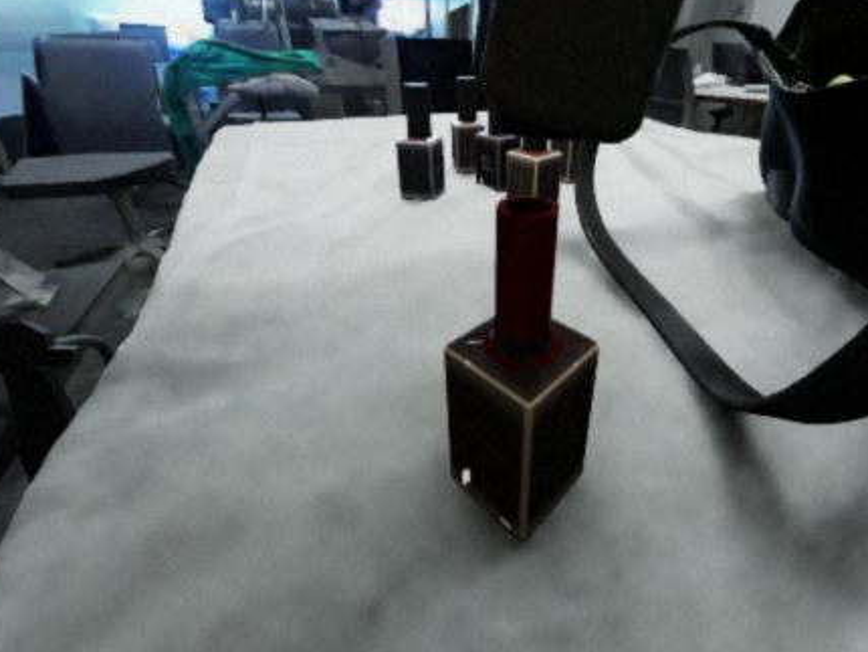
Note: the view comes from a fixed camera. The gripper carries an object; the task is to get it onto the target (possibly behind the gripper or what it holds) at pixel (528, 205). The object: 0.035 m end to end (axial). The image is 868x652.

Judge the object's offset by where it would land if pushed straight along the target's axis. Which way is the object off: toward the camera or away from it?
Toward the camera, 5.4 mm.

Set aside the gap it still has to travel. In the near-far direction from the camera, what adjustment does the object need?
Move it farther from the camera.

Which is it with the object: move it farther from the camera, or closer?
Move it farther from the camera, 5.4 mm.

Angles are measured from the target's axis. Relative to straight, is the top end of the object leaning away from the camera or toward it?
It leans 3 degrees away from the camera.

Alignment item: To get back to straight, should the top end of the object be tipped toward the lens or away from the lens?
The top end should be tipped 3° toward the lens.

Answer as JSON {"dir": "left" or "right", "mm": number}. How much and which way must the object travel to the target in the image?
{"dir": "left", "mm": 1.9}

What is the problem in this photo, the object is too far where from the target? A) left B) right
B

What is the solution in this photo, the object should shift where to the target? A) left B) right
A
